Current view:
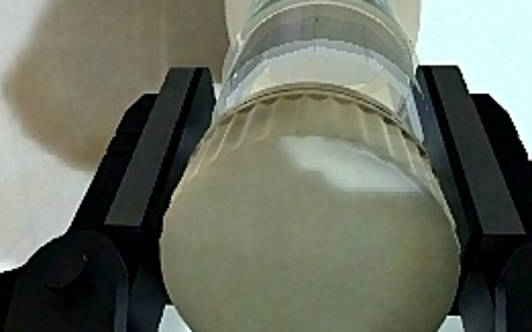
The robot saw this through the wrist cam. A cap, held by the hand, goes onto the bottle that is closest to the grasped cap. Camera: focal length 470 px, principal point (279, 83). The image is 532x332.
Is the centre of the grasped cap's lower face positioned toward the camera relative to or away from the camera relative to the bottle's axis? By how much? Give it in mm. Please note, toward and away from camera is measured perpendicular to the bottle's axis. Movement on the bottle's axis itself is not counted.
Away, 7 mm
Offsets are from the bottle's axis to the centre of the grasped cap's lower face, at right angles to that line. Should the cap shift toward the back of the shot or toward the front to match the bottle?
Toward the front
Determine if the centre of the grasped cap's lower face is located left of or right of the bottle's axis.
Left
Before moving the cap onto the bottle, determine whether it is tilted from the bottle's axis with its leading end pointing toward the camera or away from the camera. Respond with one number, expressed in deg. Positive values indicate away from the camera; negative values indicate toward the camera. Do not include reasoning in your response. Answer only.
9
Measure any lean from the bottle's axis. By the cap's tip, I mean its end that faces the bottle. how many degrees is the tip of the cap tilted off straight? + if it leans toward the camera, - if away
-9°
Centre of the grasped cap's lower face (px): (309, 197)
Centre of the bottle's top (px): (319, 139)
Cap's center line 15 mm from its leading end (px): (307, 254)
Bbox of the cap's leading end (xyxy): [190, 81, 434, 296]
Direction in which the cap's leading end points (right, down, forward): [0.09, -0.30, 0.95]
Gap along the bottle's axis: 8 mm
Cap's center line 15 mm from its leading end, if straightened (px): (307, 267)
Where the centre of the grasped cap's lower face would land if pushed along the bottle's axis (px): (310, 170)
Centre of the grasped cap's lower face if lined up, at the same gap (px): (319, 165)
